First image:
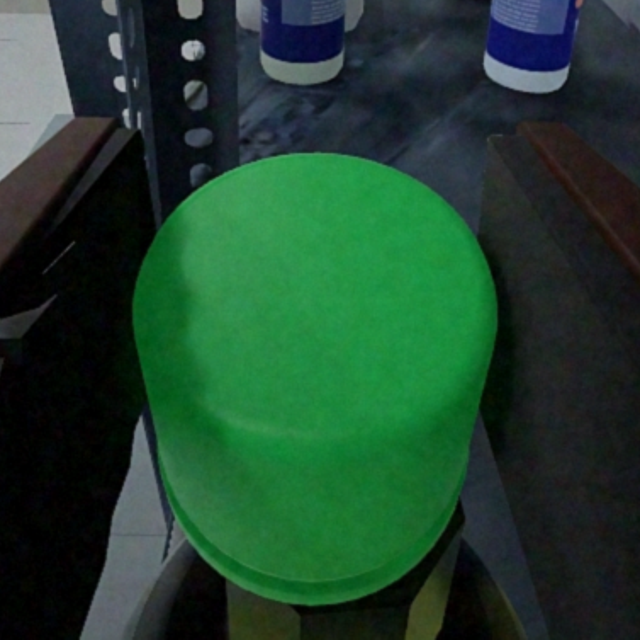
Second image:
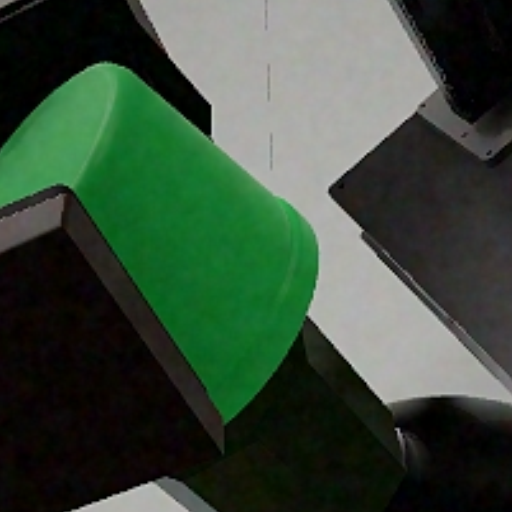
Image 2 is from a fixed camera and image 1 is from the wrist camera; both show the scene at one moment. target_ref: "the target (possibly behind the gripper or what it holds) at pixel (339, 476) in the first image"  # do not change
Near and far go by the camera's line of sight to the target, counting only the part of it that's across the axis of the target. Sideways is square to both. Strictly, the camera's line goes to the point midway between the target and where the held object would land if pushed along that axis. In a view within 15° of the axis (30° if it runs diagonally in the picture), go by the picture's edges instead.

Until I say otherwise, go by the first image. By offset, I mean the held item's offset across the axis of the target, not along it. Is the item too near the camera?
No
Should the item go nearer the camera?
Yes
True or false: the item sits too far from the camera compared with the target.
True
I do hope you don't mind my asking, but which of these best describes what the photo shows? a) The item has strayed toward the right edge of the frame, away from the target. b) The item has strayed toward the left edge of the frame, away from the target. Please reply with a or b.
b
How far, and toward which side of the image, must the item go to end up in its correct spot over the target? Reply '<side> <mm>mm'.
right 2.9mm
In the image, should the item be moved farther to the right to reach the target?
Yes
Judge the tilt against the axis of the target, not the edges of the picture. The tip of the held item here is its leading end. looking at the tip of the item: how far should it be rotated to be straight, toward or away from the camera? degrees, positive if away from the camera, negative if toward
-9°
